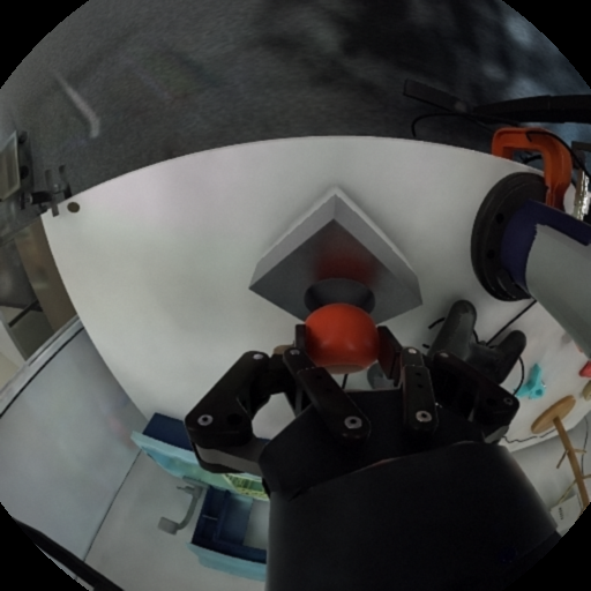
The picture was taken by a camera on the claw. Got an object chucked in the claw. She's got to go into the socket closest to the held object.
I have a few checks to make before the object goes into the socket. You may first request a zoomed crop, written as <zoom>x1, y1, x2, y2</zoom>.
<zoom>270, 270, 410, 410</zoom>
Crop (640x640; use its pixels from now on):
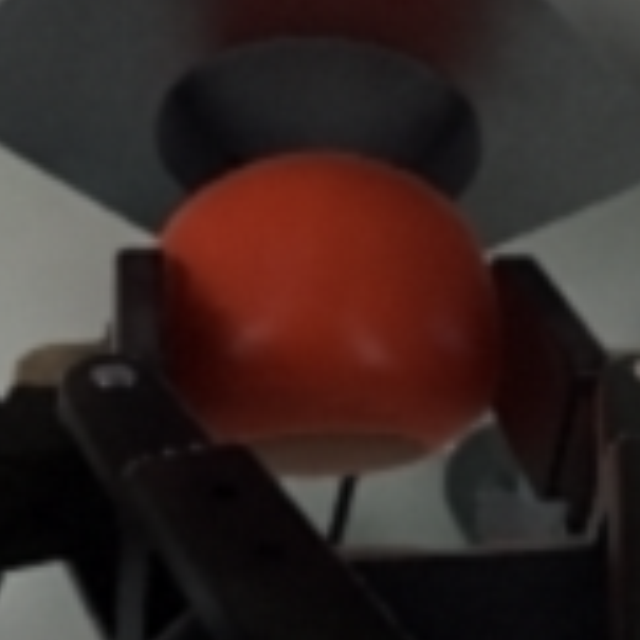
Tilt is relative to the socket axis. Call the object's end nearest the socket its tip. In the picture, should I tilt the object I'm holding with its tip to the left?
No
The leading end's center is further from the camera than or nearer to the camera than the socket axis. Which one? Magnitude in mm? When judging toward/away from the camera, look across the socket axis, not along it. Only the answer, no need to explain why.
Nearer, 0.1 mm
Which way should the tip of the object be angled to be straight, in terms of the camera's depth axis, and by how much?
Away from the camera, 9°
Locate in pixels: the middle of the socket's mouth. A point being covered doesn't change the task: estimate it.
(318, 149)
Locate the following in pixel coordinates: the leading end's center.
(311, 194)
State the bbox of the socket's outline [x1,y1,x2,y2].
[154, 37, 482, 239]
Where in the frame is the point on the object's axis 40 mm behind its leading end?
(320, 432)
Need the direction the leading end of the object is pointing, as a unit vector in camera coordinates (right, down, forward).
[0.03, -0.86, 0.50]
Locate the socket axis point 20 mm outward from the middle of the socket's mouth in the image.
(311, 249)
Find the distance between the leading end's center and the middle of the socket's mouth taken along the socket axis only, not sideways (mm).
9.5 mm
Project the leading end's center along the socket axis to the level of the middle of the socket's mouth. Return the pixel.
(314, 149)
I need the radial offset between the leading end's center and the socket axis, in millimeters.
0.7 mm
